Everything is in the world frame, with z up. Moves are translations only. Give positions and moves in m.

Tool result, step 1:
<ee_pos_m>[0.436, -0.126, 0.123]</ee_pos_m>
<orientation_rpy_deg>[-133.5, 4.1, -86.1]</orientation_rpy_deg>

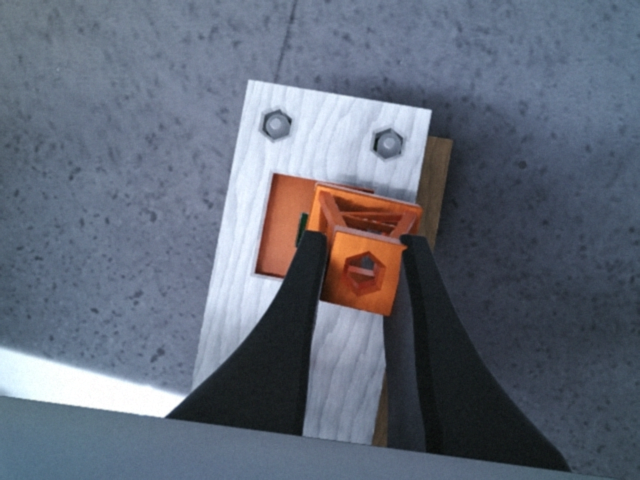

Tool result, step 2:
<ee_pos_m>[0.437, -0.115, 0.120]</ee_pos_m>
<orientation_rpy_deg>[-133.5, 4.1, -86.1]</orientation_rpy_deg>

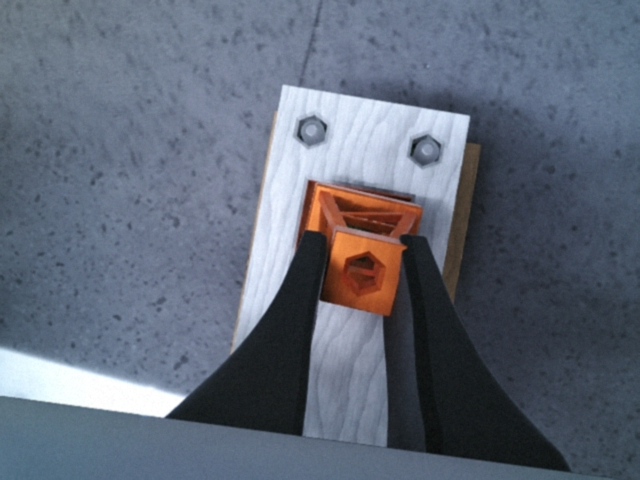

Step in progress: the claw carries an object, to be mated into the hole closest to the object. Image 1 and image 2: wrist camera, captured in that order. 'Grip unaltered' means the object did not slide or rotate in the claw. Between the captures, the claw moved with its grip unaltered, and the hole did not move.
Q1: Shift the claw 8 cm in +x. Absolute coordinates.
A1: [0.517, -0.115, 0.120]
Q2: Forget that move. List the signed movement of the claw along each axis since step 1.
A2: [0.001, 0.011, -0.003]
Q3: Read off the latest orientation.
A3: [-133.5, 4.1, -86.1]
